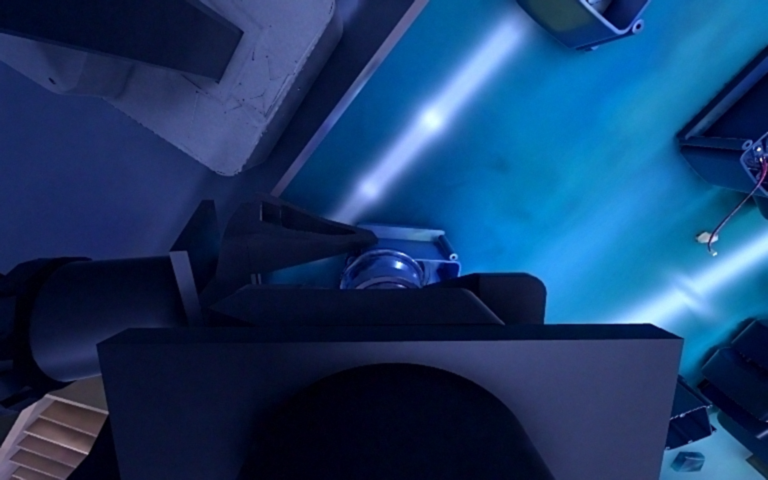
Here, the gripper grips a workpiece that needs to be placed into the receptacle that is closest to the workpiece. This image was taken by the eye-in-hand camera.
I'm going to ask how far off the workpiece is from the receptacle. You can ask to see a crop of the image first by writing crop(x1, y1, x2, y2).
crop(220, 140, 510, 430)
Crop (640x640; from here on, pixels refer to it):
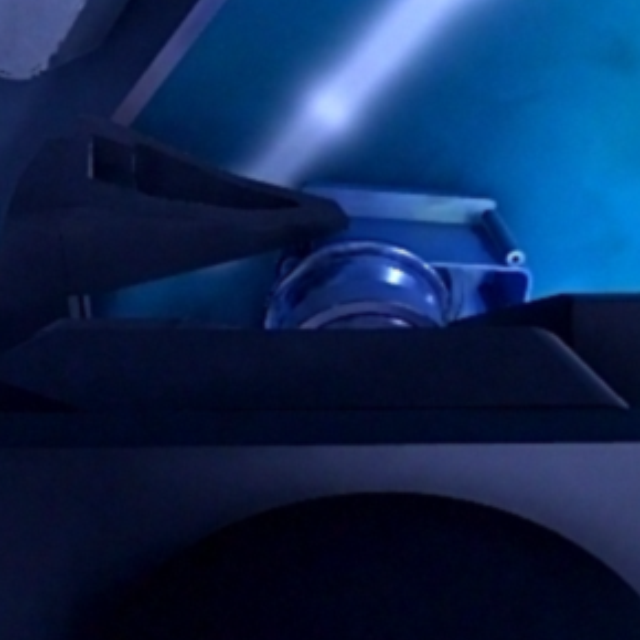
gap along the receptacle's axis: 11.7 mm
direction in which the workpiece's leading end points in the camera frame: [-0.07, -0.44, 0.89]
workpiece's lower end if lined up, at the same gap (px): (401, 365)
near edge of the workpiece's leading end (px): (344, 238)
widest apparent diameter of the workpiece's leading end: 183 px
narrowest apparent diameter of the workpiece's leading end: 149 px
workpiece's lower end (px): (358, 318)
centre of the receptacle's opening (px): (396, 341)
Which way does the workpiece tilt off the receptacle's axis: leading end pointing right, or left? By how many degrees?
0°
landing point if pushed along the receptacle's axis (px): (355, 295)
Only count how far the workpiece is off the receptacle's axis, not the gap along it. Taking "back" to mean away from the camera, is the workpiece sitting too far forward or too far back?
too far forward
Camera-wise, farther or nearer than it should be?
Nearer
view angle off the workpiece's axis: 36°
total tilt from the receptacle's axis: 1°
